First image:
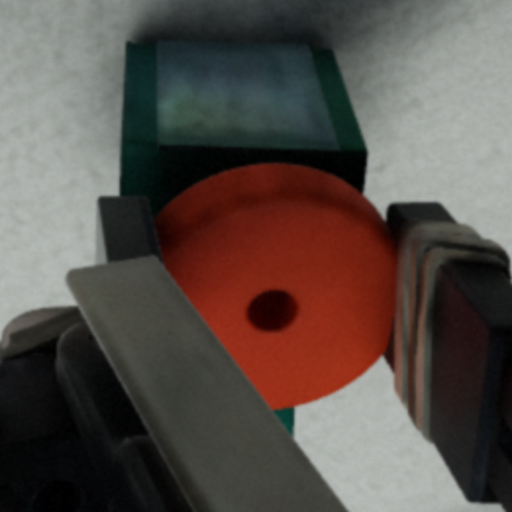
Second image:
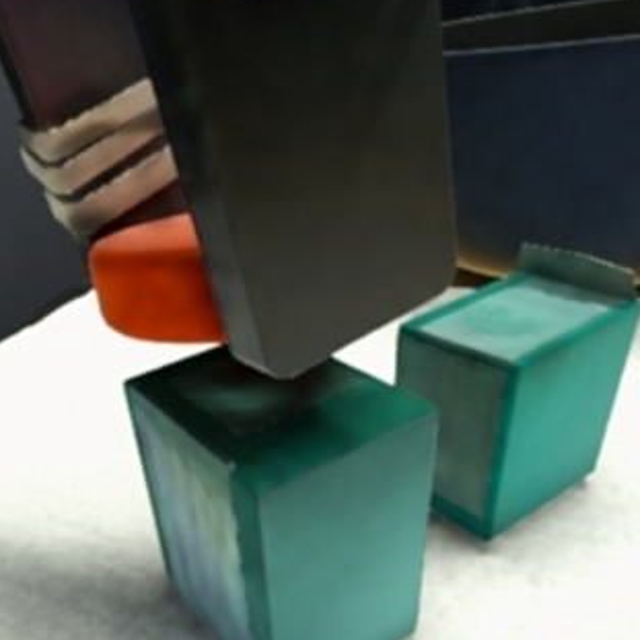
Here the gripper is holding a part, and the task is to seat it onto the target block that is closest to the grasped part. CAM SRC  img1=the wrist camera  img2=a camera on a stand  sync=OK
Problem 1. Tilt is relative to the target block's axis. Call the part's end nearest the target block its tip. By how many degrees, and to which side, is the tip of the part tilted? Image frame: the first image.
6° to the left
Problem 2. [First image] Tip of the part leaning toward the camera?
Yes
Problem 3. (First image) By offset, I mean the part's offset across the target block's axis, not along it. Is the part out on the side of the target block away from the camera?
Yes
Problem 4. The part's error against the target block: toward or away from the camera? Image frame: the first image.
Away
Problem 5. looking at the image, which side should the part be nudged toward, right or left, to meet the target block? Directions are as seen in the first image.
left
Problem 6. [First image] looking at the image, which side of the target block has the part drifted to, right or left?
right
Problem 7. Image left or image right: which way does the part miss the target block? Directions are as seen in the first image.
Image right
